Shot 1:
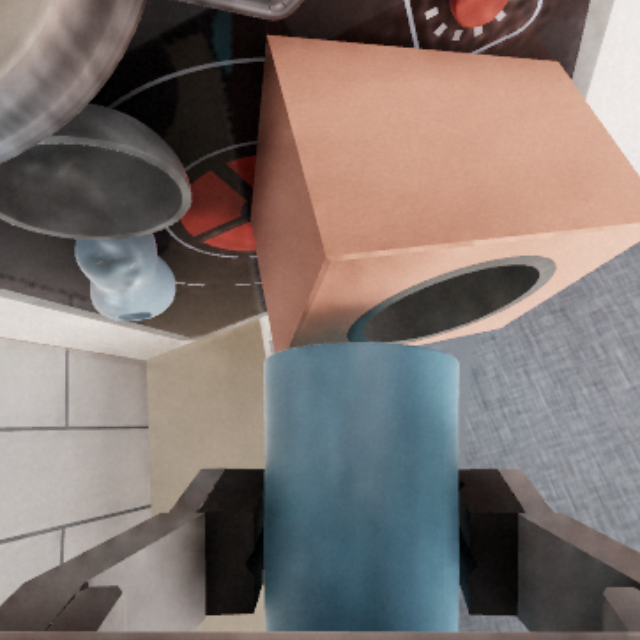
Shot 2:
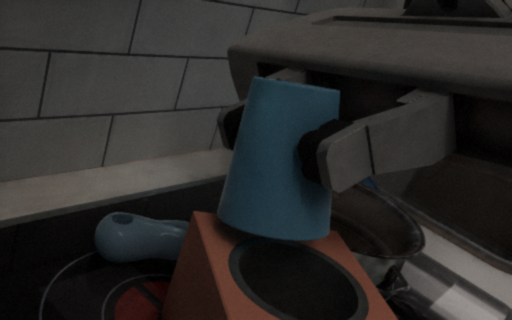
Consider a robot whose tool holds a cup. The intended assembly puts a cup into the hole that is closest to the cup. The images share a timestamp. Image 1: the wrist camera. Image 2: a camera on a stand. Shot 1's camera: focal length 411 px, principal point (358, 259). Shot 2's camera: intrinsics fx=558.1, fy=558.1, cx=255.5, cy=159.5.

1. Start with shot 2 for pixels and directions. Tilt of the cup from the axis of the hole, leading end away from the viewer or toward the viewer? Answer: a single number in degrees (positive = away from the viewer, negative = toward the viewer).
-10

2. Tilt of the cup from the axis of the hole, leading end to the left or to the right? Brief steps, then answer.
Leading end at (272, 221)
50 mm back along its center line: (295, 89)
If it were straight, that would be at (319, 99)
The difference has a component of 28.1 px to the left
At about 2.84 px/mm, that's 28.1 / 2.84 = 9.9 mm
Its tail end leans asin(9.9 / 50) = 11° that way, so its leading end points to the right
=> right

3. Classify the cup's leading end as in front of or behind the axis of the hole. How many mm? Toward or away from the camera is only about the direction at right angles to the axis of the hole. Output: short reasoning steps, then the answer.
Shot 2: leading end at (272, 221), hole at (298, 279)
Shot 1: leading end at (361, 365), hole at (449, 308)
Let g be the gap along the axis, d the offset away from shot 2's camera, and s the offset to the right in shot 2
s ≈ -16.4 mm
In shot 2 it looks 15.5 mm out along the axis: 0.86 g + 0.52 d + 0.02 s = 15.5
In shot 1 it looks 5.1 mm out along the axis: 0.97 g - 0.23 d - 0.11 s = 5.1
Solving: g = 7.6 mm, d = 17.8 mm
=> behind, 17.8 mm

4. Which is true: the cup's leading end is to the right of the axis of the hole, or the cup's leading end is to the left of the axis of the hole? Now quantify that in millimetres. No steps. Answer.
left, 16.4 mm
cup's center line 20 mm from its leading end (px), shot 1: (361, 465)
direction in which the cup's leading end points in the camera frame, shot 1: [0.00, -0.90, 0.43]
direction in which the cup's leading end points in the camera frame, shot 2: [-0.16, 0.97, 0.17]
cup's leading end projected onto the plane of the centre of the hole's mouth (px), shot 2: (266, 238)
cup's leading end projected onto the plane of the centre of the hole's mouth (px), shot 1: (352, 332)
